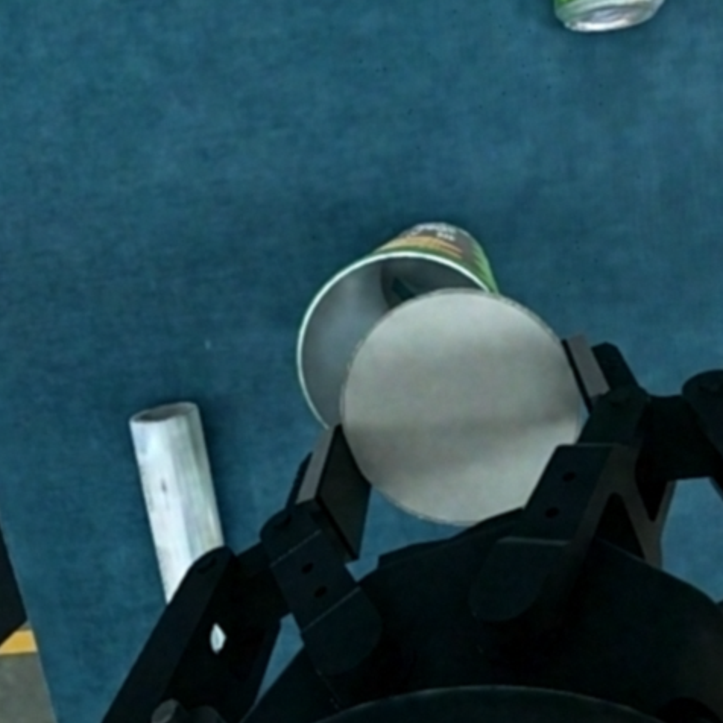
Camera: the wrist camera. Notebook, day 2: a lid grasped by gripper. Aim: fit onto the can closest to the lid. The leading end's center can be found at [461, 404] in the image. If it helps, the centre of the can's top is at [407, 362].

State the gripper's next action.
Tilt the lid's rear end 5° right and 2° away from the camera, pivoting on its leading end. Shift the lid 18 mm left and 9 mm towards the camera. Then slide it straight on.
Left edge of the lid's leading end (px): [347, 385]
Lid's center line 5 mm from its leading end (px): [459, 409]
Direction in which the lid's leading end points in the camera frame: [0.08, -0.14, 0.99]
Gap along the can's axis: 6 mm
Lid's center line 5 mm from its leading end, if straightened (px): [461, 410]
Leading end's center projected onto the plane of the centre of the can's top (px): [461, 398]
